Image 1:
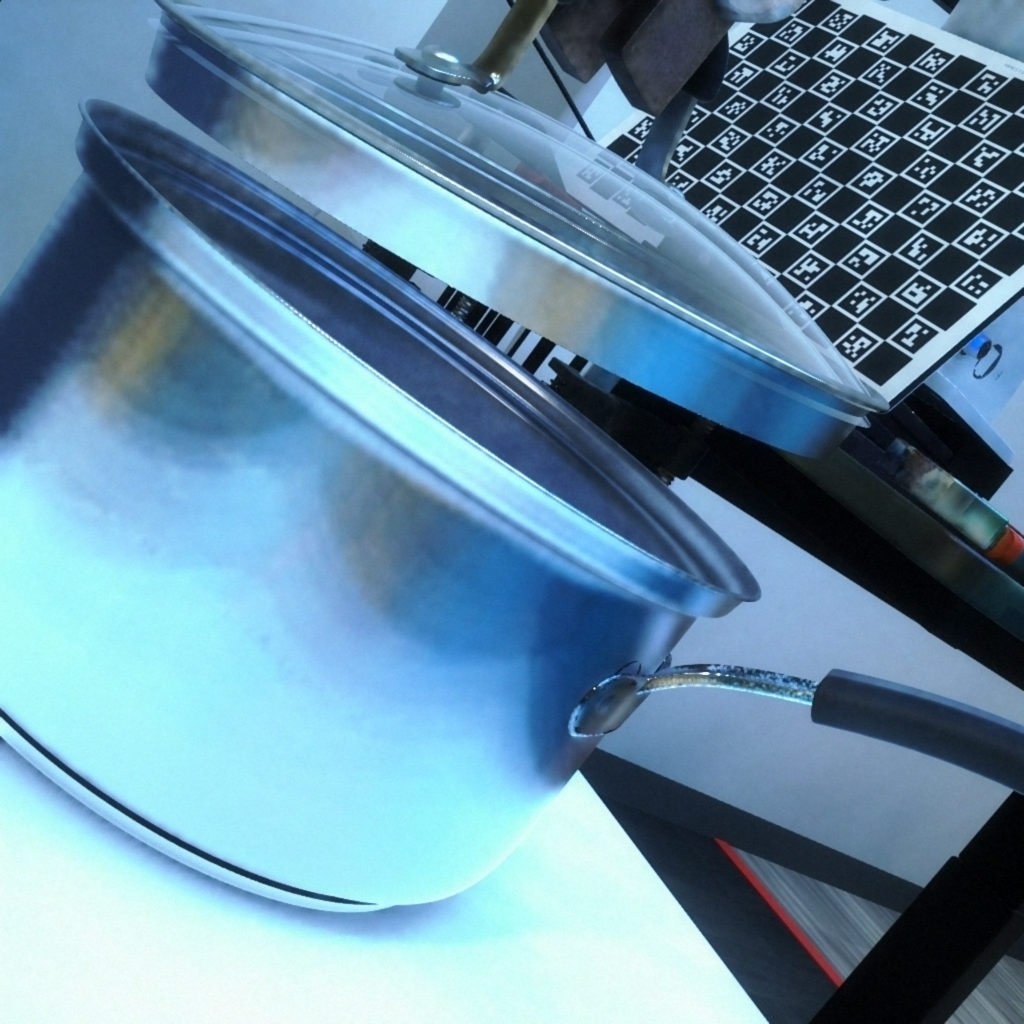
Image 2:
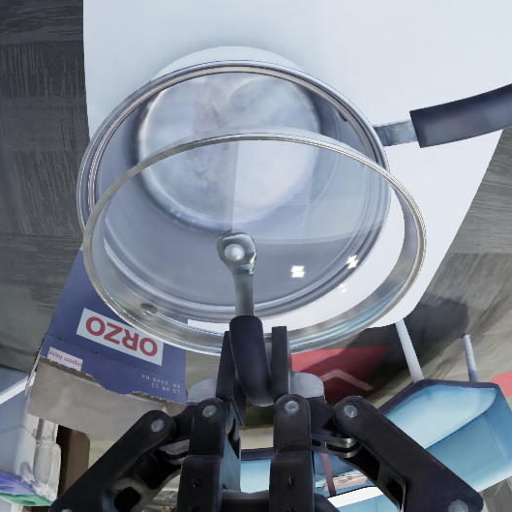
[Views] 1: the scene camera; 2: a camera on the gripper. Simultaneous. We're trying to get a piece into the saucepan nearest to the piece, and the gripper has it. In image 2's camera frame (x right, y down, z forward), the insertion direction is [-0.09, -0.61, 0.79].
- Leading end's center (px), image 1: [497, 265]
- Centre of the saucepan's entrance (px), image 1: [437, 346]
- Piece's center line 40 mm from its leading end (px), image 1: [592, 90]
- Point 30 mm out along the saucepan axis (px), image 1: [518, 234]
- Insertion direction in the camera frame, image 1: [-0.59, 0.79, 0.17]
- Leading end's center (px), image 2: [255, 262]
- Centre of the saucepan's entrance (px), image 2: [235, 224]
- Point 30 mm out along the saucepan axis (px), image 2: [237, 262]
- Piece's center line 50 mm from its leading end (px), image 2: [258, 352]
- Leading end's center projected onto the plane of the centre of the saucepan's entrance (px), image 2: [252, 234]
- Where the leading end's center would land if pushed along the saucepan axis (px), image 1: [435, 352]
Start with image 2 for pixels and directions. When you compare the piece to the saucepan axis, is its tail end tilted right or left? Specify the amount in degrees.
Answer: Left, 3°
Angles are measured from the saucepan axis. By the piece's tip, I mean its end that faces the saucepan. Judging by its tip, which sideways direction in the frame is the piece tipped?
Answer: Right
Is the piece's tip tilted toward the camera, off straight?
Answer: Yes.
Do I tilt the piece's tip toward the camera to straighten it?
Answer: No.
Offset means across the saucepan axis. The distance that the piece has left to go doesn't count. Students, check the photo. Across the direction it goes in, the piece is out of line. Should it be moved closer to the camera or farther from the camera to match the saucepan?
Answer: Closer
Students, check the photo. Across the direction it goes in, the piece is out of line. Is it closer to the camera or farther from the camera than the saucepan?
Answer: Farther
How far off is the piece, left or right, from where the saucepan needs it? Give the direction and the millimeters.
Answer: 9 mm right
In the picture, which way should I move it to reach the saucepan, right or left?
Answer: left
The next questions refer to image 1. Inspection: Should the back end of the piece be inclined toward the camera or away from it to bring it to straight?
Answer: The back end should be inclined 3° away from the camera.
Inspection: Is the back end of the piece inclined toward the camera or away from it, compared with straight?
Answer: The back end is inclined 3° toward the camera.
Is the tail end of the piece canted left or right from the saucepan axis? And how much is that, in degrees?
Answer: Left, 7°
